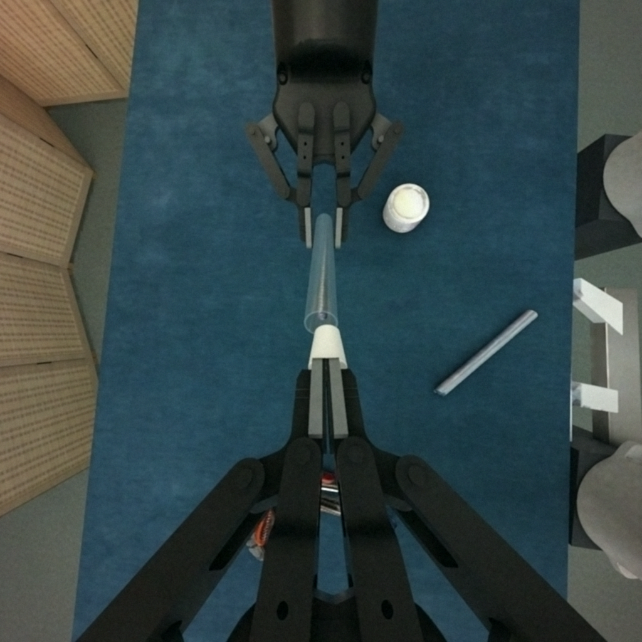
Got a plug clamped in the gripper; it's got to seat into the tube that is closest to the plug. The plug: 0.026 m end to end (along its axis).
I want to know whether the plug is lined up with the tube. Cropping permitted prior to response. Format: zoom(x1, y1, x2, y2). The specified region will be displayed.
zoom(260, 300, 360, 400)
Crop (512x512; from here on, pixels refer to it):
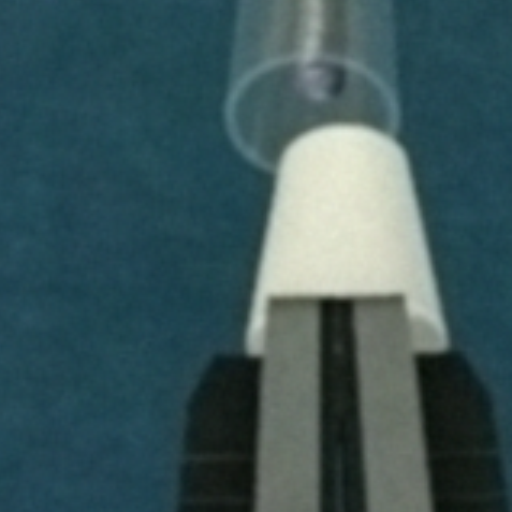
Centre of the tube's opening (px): (312, 122)
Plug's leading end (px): (343, 164)
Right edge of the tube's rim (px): (389, 122)
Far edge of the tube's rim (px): (312, 176)
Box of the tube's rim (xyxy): [236, 62, 388, 176]
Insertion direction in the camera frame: [0.02, -0.67, 0.74]
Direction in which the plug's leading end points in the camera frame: [0.01, -0.72, 0.69]
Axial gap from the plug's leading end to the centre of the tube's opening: 3.0 mm
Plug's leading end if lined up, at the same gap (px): (311, 139)
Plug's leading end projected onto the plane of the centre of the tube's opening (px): (343, 147)
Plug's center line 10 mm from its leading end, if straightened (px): (344, 226)

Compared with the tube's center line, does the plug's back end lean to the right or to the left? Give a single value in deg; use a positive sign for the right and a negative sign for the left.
0

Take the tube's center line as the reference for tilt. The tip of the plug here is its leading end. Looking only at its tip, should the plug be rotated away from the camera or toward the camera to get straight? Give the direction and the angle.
Away from the camera, 4°

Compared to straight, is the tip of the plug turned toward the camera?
Yes

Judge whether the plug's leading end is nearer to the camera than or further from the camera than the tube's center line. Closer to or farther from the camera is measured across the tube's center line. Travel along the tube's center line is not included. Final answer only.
Further

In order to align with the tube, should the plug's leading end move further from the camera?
No
